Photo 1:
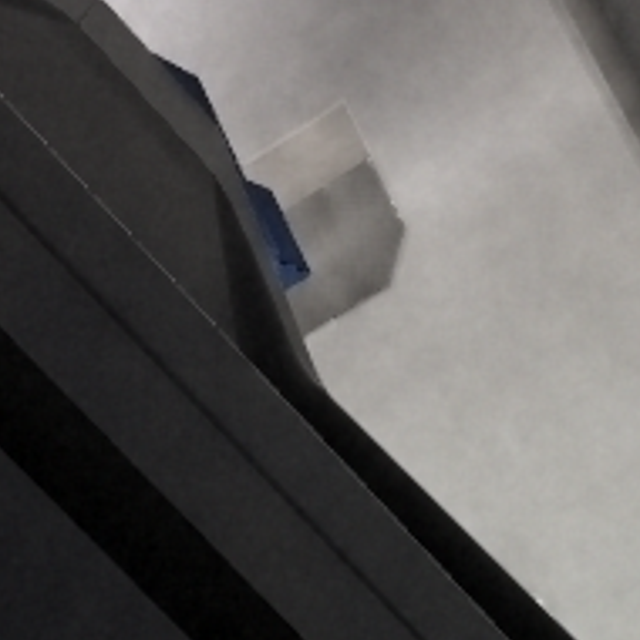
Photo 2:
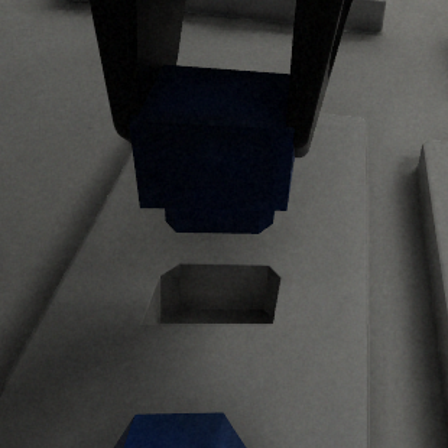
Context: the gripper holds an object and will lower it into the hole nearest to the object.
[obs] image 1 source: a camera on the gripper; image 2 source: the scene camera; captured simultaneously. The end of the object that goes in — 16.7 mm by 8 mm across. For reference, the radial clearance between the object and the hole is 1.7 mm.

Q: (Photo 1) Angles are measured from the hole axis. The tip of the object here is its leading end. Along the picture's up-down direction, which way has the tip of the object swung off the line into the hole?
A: Downward
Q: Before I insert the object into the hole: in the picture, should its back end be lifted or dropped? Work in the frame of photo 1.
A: Dropped
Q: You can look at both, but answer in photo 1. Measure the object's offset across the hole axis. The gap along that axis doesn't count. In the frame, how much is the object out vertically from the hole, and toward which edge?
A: 2.7 mm, toward the bottom edge
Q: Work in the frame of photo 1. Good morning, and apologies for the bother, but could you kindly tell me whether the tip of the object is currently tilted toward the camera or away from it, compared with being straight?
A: Toward
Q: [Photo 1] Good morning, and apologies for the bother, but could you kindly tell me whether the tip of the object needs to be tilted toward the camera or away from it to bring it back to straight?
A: Away
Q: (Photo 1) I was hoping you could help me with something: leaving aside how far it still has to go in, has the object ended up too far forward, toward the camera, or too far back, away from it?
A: forward
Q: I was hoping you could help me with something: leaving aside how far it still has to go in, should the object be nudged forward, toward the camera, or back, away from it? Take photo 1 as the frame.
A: back
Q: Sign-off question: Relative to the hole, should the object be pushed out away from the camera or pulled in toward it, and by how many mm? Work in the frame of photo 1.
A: Out away from the camera, 2.8 mm
